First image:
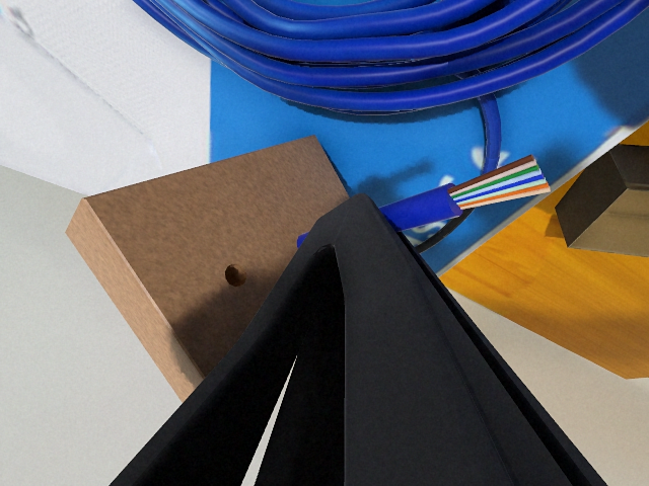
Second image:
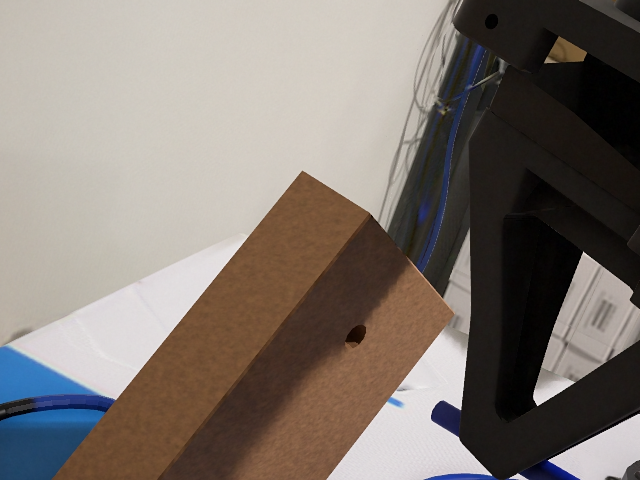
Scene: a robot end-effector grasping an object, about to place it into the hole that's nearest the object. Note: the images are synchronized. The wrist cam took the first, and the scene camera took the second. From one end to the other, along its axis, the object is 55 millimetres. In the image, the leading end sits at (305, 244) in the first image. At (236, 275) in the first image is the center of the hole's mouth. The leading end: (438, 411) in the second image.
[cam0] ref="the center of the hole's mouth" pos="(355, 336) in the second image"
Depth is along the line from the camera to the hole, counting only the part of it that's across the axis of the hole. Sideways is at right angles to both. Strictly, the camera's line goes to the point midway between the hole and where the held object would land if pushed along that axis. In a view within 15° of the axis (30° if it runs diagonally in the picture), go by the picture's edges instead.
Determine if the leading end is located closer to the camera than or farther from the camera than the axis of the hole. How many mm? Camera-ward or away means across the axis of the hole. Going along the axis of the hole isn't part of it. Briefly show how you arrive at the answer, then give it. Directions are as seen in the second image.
The second image: leading end at (438, 411), hole at (355, 336)
The first image: leading end at (305, 244), hole at (236, 275)
Let g be the gap along the axis, d the offset away from the second image's camera, and s the offset downward in the second image
s ≈ 1.9 mm
In the second image it looks 27.8 mm out along the axis: 0.85 g + 0.53 d = 27.8
In the first image it looks 0.4 mm across the axis (down is positive): -0.99 d - 0.15 s = 0.4
Solving: g = 33.1 mm, d = -0.7 mm
So: closer, 0.7 mm
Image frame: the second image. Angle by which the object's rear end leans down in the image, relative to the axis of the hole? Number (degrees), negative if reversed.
-7
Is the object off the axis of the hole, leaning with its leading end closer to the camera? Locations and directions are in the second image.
no
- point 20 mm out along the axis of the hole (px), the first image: (271, 258)
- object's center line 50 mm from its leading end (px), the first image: (504, 184)
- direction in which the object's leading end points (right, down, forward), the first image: [-0.66, 0.19, 0.72]
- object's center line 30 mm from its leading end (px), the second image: (540, 471)
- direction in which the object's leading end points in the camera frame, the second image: [-0.68, -0.32, 0.66]
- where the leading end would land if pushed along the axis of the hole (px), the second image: (350, 341)
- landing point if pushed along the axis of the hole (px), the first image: (241, 274)
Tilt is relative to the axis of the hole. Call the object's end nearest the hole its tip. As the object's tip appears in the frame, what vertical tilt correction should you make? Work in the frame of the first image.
Tip tilted down
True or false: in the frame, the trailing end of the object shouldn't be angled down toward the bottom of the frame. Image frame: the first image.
True
